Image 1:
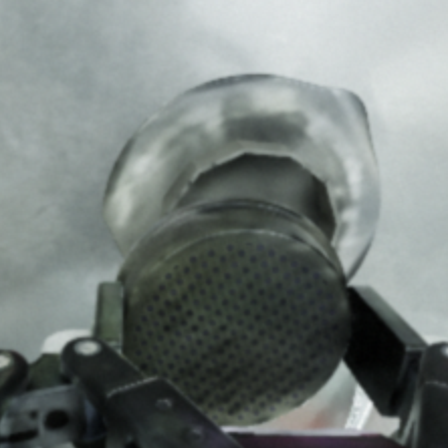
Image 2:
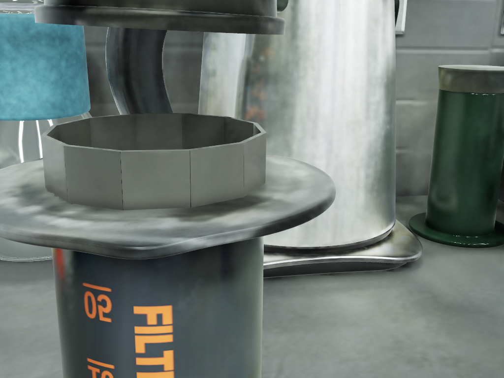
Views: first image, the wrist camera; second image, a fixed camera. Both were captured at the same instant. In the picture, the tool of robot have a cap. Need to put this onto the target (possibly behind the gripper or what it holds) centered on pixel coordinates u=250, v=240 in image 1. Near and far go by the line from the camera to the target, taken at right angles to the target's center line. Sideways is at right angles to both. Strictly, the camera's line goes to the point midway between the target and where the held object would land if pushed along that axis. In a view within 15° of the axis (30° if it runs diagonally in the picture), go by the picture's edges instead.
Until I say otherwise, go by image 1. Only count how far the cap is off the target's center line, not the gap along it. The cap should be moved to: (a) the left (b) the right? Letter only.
b
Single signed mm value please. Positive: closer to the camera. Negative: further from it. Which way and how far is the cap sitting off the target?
-5.1
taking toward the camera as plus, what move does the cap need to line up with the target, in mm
+5.1 mm
